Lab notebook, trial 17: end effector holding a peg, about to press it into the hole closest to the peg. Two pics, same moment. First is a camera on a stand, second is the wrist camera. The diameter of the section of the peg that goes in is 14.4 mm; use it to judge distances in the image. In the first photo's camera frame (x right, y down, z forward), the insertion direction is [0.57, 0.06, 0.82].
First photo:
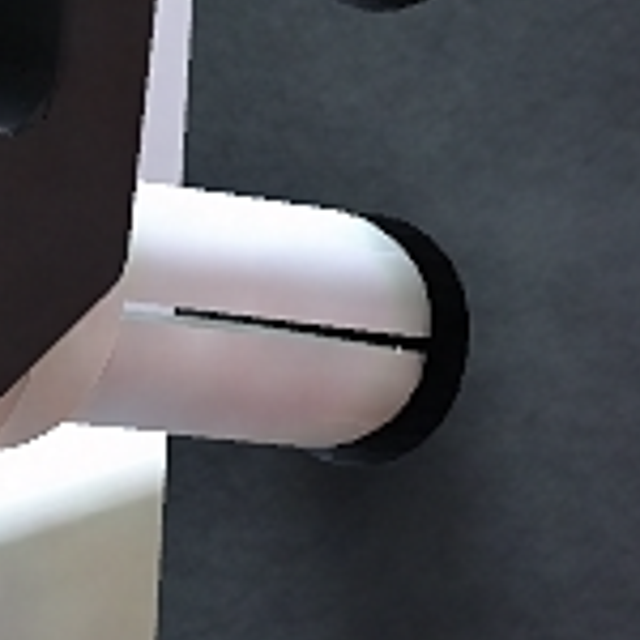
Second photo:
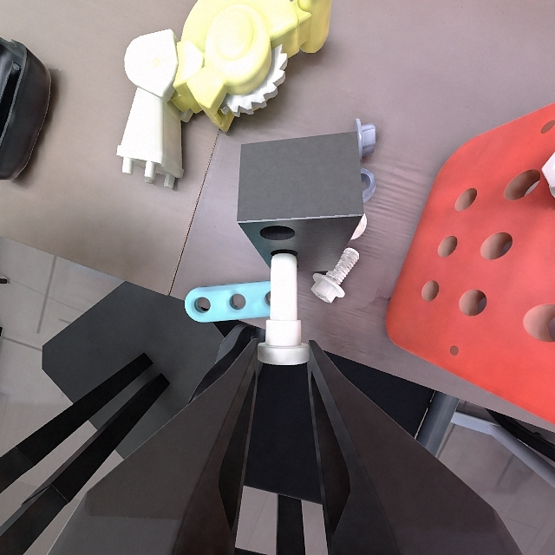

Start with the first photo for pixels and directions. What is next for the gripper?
It's lined up and straight, so push it straight in.

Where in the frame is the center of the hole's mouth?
(361, 340)

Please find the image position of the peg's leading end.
(347, 332)

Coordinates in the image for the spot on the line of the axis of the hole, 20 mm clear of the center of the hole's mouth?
(173, 313)

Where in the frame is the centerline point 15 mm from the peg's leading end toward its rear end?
(206, 315)

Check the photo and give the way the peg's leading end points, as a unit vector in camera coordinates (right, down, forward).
[0.58, 0.05, 0.81]

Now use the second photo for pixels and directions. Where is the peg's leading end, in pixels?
(284, 256)

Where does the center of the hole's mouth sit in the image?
(284, 253)

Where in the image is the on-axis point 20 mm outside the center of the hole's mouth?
(284, 288)

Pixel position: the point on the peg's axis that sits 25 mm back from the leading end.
(283, 300)

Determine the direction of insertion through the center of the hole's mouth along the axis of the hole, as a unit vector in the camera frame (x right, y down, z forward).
[0.01, -0.98, 0.21]

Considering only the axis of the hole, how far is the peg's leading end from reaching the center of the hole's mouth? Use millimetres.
1.4 mm

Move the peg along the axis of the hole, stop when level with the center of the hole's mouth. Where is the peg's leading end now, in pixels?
(284, 253)

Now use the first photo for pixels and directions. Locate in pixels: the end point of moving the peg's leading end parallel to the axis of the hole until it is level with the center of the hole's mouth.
(360, 334)

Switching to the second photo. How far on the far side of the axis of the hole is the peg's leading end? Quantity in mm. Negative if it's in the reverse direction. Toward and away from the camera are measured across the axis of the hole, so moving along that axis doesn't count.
-0.4
